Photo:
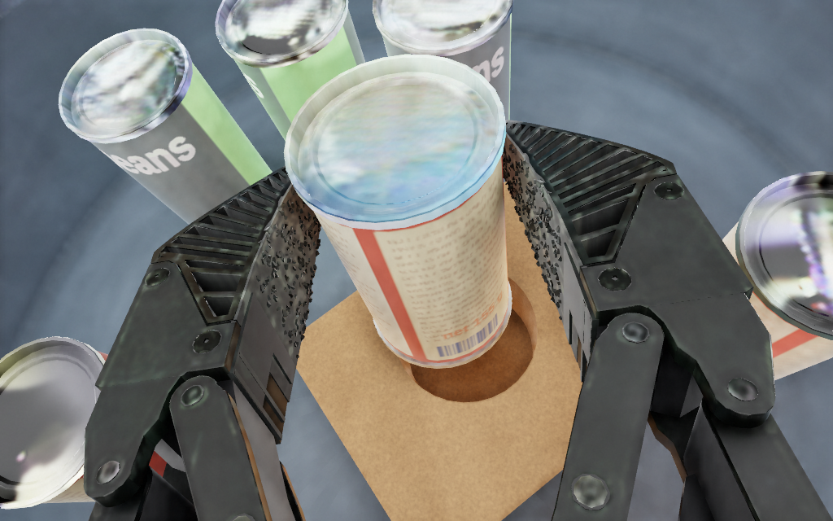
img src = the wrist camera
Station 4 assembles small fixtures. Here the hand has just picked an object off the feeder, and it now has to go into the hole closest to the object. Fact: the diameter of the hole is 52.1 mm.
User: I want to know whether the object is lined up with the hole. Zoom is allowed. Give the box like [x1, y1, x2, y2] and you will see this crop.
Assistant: [150, 11, 660, 521]
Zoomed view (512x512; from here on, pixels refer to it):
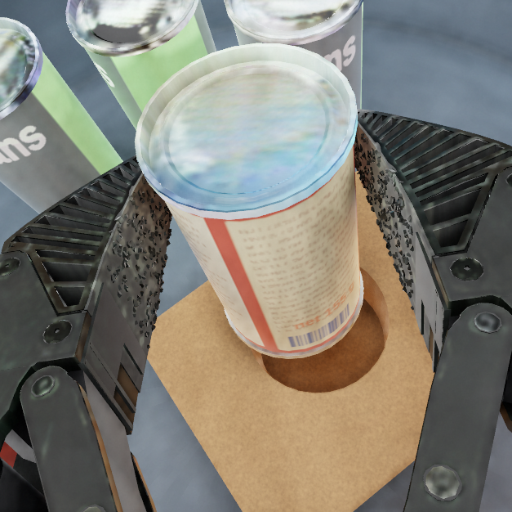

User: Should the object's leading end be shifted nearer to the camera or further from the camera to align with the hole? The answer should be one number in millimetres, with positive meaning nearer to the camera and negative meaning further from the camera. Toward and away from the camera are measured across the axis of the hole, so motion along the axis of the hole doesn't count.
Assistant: 10.6

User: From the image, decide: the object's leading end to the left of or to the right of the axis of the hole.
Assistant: Left

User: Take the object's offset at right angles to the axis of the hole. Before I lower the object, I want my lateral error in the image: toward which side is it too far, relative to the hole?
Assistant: The left.

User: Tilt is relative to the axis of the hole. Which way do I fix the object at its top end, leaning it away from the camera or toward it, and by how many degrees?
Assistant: Toward the camera, 8°

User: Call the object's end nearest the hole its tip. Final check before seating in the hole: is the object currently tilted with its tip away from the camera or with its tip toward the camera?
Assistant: It is tilted with its tip 8° toward the camera.
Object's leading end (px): [292, 291]
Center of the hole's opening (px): [315, 319]
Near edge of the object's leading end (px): [311, 356]
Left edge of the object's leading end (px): [225, 311]
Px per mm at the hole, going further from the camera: 2.7
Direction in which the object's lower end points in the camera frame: [0.17, 0.51, 0.84]
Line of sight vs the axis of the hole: 16 degrees
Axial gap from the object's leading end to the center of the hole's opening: 6.0 mm
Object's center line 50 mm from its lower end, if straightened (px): [273, 235]
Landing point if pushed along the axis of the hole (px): [294, 297]
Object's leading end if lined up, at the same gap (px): [314, 314]
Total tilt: 8 degrees
